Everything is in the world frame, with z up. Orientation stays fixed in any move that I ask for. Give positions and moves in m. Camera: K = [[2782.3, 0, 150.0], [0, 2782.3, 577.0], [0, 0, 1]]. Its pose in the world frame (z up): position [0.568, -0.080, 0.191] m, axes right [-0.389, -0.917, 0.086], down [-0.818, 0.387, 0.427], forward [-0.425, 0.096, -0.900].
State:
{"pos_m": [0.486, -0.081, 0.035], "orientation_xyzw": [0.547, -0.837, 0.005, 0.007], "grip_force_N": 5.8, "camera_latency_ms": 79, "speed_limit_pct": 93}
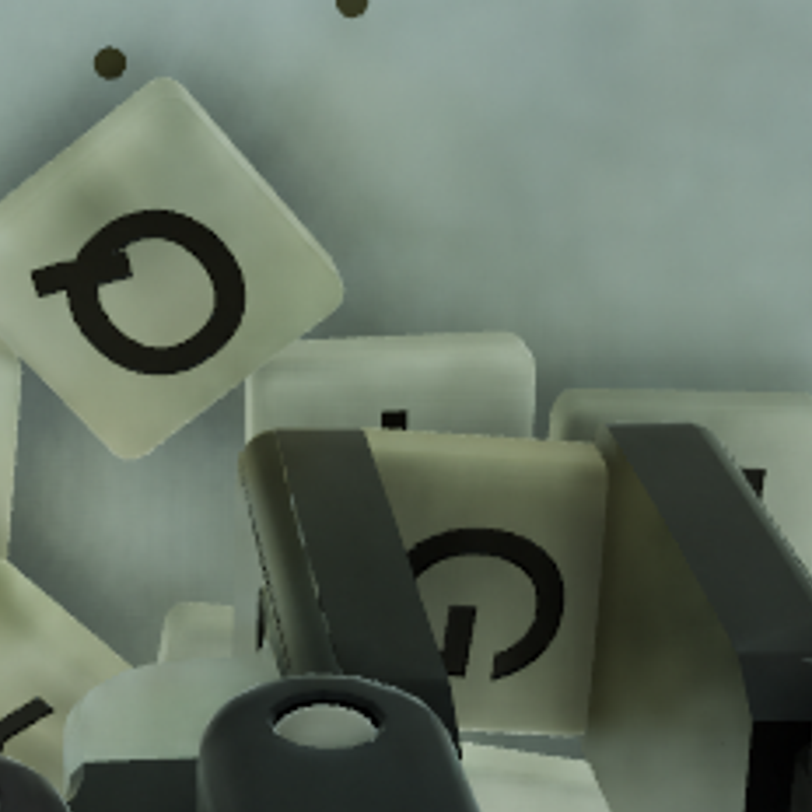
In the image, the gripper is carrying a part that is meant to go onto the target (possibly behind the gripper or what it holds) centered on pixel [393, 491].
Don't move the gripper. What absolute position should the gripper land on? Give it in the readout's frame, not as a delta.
[0.486, -0.081, 0.035]
